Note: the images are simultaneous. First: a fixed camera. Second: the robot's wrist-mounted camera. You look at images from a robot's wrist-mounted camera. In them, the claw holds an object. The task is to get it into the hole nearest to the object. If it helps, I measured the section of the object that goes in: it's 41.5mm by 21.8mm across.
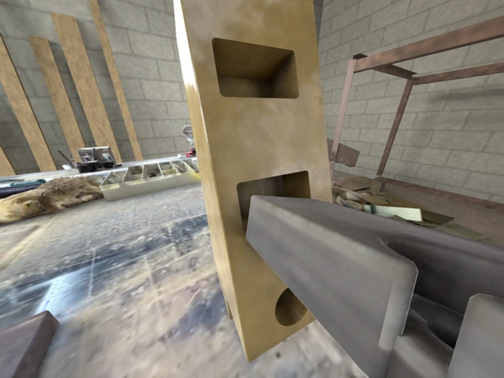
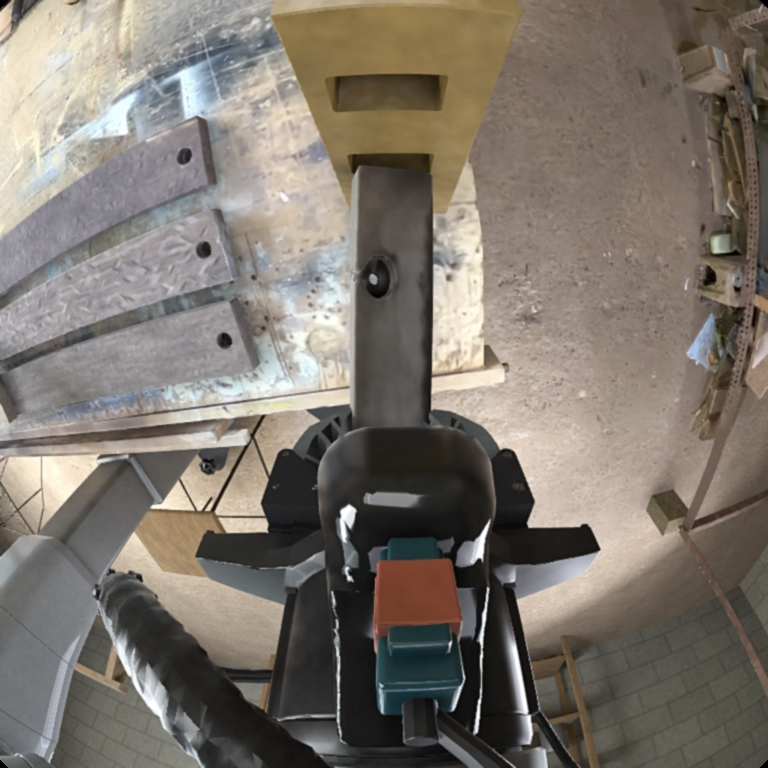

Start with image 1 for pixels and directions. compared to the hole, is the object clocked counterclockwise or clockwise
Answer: clockwise
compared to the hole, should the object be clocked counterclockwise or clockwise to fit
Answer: counterclockwise
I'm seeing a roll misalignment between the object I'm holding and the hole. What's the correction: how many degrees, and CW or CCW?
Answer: 15° CCW
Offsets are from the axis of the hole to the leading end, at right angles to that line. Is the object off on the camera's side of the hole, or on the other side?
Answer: the other side
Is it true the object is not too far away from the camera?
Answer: No
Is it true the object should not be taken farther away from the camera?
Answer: Yes
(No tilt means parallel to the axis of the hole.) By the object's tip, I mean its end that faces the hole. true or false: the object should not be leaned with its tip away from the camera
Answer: false
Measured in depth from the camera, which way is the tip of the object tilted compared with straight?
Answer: Toward the camera
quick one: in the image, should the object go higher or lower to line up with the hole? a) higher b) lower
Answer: a
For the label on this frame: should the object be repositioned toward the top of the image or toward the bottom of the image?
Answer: Top
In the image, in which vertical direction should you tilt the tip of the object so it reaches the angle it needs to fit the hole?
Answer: Down
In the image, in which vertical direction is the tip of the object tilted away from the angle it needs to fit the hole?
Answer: Up
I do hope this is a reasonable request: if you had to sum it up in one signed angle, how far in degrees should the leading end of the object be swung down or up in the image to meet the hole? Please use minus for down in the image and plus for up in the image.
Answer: -3°
